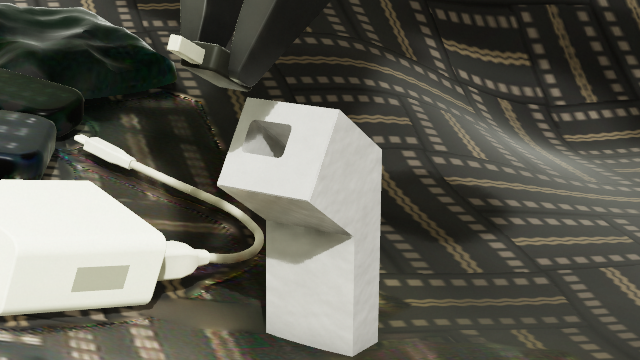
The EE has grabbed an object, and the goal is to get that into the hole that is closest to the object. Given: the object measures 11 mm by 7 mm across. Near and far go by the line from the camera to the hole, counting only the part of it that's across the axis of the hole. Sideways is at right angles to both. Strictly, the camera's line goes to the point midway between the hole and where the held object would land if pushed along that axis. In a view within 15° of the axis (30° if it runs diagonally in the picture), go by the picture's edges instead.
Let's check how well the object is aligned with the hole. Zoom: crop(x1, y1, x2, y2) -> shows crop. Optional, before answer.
crop(120, 0, 350, 230)
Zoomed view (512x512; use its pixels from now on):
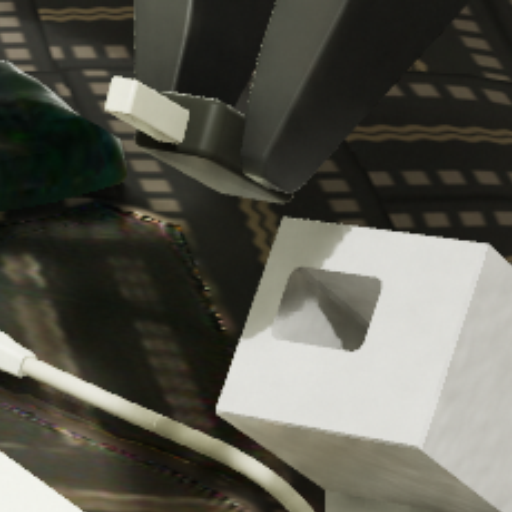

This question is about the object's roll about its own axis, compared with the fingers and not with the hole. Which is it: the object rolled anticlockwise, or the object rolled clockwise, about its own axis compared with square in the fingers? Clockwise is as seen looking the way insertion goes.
Anticlockwise

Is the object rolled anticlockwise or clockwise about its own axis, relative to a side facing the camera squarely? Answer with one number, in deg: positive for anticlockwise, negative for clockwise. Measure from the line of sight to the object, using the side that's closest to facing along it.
18

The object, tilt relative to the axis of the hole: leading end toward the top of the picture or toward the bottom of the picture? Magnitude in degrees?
Up, 5°

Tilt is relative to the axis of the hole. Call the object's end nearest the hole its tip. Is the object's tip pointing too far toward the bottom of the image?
No

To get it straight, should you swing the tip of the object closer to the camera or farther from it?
closer

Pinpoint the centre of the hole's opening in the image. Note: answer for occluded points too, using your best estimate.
(326, 308)

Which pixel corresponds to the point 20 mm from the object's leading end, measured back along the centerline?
(190, 130)

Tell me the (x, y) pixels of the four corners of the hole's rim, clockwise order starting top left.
(293, 265), (385, 278), (360, 353), (267, 338)

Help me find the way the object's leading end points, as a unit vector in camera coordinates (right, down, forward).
[0.37, 0.17, 0.91]

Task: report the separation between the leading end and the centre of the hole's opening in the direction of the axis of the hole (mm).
20.7 mm

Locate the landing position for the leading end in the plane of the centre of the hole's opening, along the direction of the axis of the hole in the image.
(342, 241)

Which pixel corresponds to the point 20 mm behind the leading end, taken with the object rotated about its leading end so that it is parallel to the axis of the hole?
(179, 100)
